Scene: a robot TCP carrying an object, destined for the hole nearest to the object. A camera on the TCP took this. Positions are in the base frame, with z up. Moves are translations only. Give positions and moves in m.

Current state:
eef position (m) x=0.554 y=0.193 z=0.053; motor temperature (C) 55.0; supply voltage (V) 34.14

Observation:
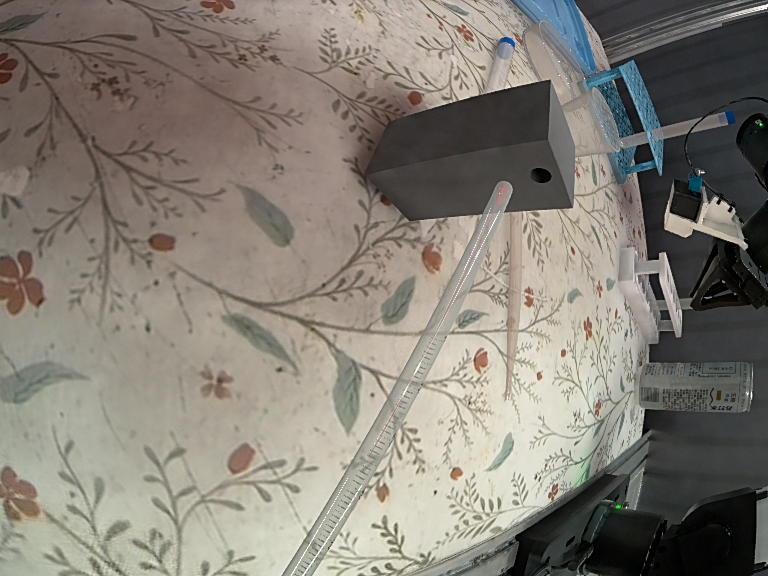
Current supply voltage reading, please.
34.14 V

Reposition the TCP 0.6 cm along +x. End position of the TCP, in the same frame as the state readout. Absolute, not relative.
x=0.560 y=0.193 z=0.053
